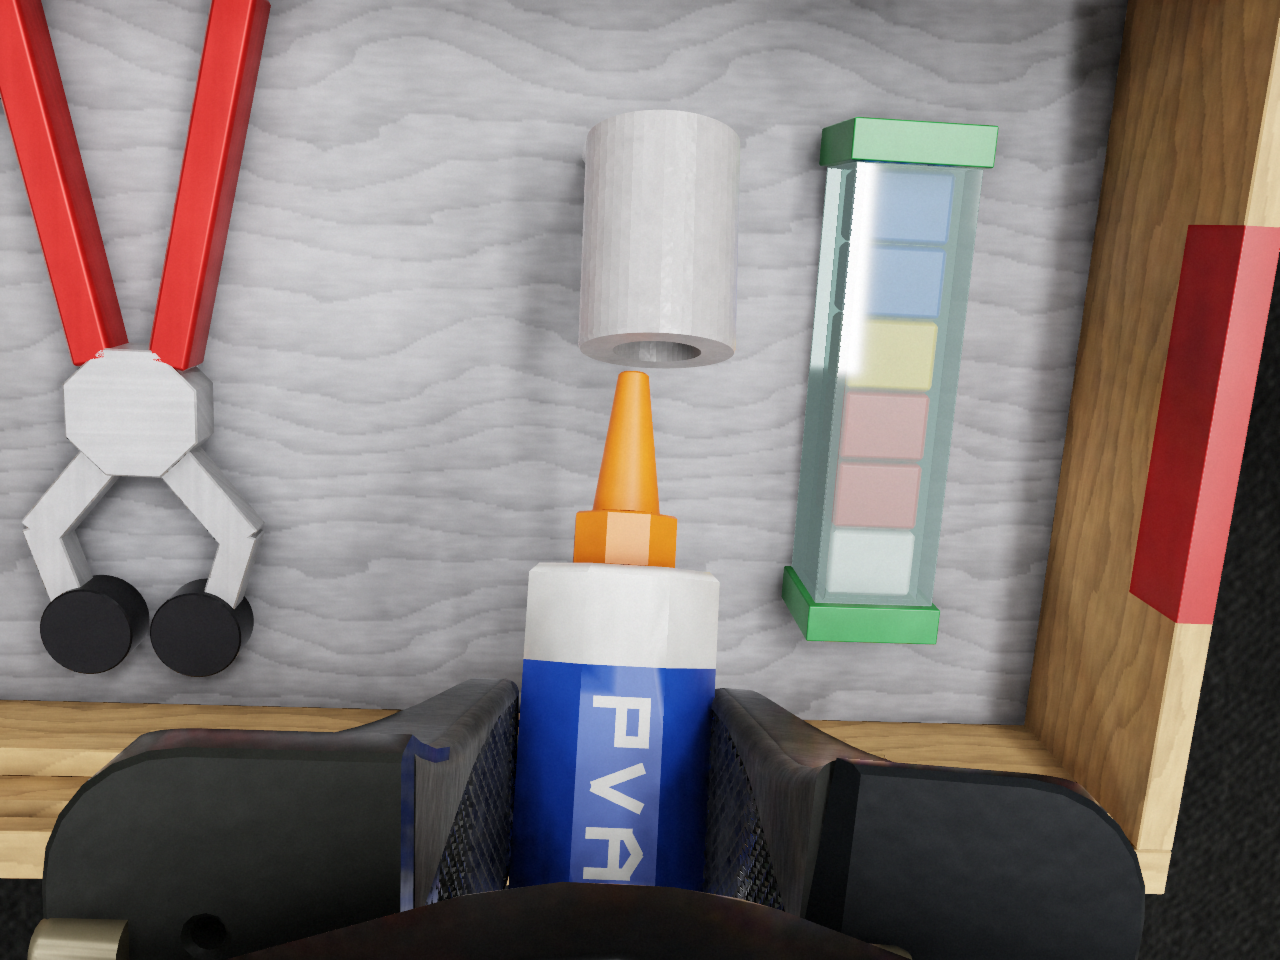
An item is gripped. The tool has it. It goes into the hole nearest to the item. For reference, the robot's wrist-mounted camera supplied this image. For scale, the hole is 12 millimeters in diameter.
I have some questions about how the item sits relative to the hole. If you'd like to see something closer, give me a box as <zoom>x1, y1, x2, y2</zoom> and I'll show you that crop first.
<zoom>500, 300, 830, 630</zoom>
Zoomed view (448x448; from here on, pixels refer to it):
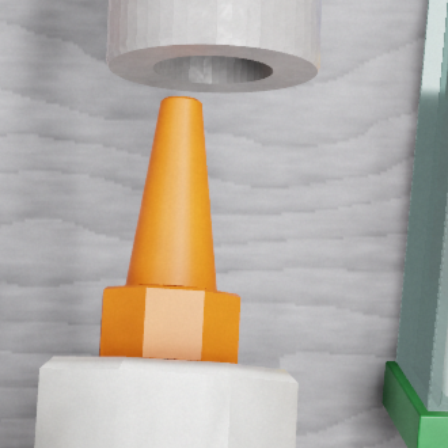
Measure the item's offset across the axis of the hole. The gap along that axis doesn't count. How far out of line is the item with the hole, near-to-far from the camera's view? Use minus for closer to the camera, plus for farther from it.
-2 mm
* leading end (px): (181, 99)
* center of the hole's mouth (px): (212, 70)
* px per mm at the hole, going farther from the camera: 2.3
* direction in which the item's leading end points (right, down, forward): [0.05, -0.99, 0.13]
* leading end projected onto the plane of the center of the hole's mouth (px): (182, 65)
